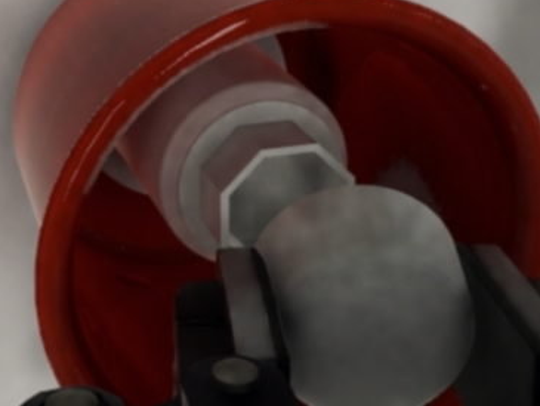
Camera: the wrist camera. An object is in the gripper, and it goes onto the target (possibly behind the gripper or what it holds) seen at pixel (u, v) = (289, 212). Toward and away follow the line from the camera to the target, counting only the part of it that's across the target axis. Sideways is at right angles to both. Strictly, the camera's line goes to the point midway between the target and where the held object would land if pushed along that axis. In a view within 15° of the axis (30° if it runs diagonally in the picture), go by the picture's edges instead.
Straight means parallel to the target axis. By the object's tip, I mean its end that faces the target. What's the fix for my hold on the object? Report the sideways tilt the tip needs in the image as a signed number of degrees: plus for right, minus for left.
-15°
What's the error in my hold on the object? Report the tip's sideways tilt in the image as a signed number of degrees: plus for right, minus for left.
15°
